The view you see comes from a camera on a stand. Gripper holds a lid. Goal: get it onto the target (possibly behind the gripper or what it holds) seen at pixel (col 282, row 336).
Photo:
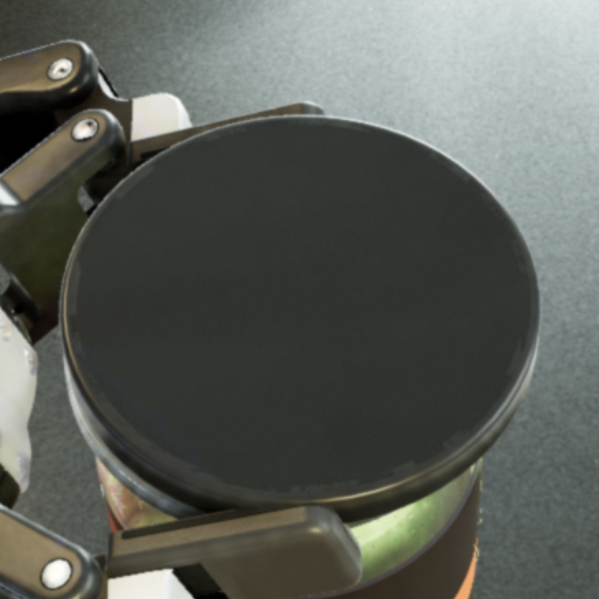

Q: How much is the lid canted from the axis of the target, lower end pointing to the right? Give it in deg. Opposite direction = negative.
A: -1
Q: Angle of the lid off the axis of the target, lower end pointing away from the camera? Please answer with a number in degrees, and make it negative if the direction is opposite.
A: 1
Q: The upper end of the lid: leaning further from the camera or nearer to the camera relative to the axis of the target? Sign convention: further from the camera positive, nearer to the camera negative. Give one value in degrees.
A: -1
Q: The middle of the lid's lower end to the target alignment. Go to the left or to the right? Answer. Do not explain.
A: Left
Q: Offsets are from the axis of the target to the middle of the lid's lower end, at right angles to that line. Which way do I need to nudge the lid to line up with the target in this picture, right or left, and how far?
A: Left, 3 mm
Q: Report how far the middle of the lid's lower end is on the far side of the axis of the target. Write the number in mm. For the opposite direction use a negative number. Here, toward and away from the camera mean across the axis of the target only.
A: 0
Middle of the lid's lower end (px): (301, 324)
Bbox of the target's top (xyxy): [62, 168, 500, 524]
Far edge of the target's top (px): (271, 168)
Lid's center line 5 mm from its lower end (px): (300, 307)
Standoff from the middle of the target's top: 2 mm
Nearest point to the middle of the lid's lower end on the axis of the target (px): (281, 327)
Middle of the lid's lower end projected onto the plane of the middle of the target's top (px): (301, 332)
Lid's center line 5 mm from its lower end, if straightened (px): (300, 307)
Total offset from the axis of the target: 3 mm
